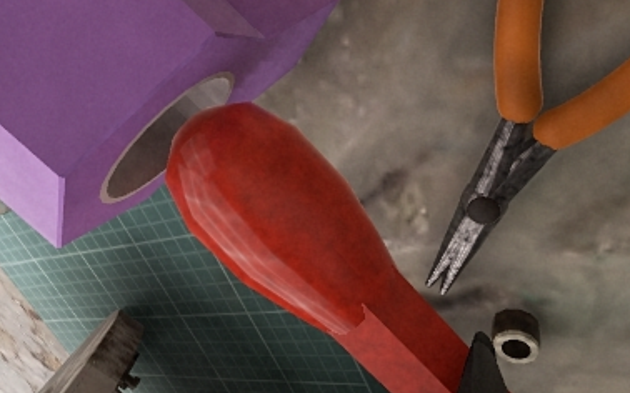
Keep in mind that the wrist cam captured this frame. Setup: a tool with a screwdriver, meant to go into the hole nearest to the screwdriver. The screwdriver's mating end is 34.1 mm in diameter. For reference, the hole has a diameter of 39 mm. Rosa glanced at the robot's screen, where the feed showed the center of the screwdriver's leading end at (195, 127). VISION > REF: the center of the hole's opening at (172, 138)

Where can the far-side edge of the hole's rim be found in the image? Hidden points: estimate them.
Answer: (186, 149)
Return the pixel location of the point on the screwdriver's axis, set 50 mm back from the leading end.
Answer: (341, 277)
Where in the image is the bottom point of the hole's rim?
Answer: (113, 198)
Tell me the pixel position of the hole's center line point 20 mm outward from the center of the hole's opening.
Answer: (234, 195)
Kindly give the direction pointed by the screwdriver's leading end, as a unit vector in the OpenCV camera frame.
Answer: [-0.70, -0.71, 0.02]
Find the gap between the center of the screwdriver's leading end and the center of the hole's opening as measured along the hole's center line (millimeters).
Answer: 2 mm
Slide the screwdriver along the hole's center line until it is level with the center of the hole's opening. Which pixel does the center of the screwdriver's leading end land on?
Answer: (187, 120)
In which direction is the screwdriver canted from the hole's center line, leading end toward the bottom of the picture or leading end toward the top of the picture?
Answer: Up
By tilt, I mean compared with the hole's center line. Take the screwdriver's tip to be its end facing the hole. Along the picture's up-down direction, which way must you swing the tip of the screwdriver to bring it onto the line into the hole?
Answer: Downward
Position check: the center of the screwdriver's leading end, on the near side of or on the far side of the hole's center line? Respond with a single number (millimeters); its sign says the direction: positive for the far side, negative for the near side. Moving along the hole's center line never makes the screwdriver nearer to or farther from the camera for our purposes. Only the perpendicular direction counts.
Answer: -2
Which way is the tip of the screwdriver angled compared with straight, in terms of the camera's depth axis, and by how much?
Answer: Away from the camera, 5.3°
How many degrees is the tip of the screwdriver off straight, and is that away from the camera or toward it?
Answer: 5.3°, away from the camera
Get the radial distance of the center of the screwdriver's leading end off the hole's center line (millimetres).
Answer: 6 mm
